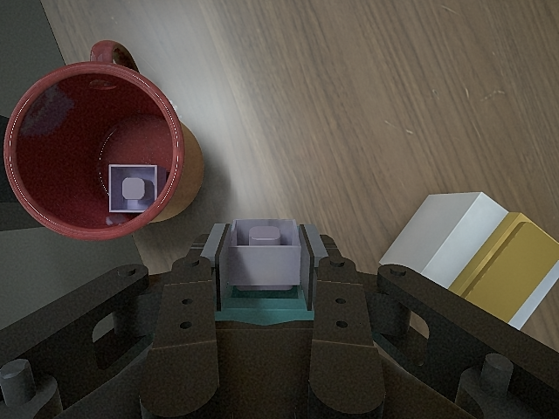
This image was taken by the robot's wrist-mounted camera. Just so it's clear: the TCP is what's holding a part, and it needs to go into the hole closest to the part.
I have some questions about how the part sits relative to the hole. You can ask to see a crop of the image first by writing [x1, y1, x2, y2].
[180, 210, 320, 350]
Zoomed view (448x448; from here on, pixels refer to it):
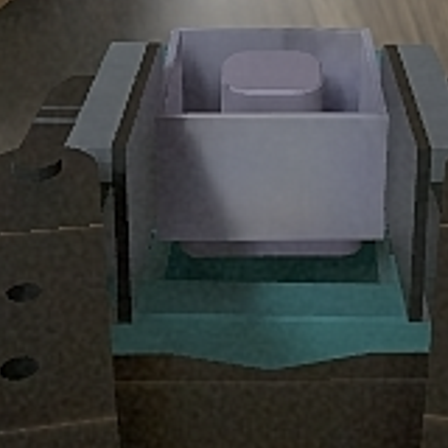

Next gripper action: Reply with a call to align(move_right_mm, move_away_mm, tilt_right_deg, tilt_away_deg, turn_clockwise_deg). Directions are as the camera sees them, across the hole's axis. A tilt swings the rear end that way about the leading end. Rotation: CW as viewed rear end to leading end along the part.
align(0.2, 0.4, 0, 3, 2)

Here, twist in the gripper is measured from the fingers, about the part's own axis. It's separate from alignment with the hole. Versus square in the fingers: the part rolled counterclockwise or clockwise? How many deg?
0°

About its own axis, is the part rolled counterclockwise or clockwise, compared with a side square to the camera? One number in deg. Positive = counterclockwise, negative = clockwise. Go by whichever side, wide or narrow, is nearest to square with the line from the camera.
0

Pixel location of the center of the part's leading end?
(271,208)

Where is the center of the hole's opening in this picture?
(272,218)

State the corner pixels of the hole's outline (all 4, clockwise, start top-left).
(172,165), (378,169), (394,284), (141,280)

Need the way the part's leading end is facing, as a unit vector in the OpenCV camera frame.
[-0.02, 0.94, 0.35]

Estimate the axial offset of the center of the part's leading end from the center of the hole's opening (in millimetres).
2.0 mm

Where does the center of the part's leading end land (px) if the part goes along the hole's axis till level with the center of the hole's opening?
(271,220)

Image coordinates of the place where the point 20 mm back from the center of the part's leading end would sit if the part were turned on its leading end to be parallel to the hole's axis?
(273,89)
